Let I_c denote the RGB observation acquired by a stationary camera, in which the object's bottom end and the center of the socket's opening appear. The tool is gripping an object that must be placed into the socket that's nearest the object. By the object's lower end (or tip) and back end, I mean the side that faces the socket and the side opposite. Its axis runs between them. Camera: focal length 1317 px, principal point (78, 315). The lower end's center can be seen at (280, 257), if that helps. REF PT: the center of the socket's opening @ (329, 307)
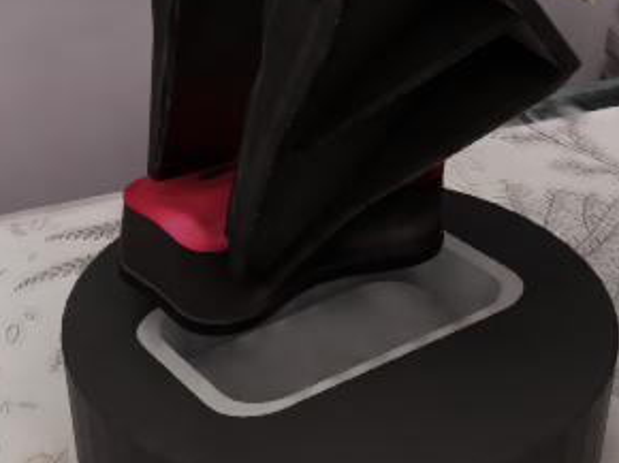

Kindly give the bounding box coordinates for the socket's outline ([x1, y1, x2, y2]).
[141, 216, 520, 416]

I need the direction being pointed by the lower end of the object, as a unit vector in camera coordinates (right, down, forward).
[0.01, 0.83, 0.56]

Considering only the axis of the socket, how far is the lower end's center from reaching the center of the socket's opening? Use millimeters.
8.6 mm

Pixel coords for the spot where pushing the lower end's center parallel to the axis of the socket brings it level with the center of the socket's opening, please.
(281, 287)

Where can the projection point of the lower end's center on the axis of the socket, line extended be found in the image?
(329, 276)

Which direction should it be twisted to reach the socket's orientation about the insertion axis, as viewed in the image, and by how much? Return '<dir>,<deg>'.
clockwise,3

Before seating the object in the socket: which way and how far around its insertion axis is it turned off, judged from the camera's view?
counterclockwise 3°

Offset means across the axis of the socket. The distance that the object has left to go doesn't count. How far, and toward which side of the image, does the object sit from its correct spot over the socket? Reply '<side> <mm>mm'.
left 11.3mm

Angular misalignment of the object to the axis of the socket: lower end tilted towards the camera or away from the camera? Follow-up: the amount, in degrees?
Towards, 2°

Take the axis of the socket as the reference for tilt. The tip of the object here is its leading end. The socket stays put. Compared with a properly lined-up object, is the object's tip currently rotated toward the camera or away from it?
The tip is rotated 2° toward the camera.

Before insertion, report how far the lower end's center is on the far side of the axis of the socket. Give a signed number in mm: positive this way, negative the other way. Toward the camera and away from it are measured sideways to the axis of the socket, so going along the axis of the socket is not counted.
+8.3

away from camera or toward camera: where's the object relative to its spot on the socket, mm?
away from camera, 8.3 mm

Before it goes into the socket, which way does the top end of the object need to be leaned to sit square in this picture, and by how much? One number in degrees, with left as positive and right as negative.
5°

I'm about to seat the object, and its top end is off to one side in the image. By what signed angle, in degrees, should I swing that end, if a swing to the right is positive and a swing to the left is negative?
-5°
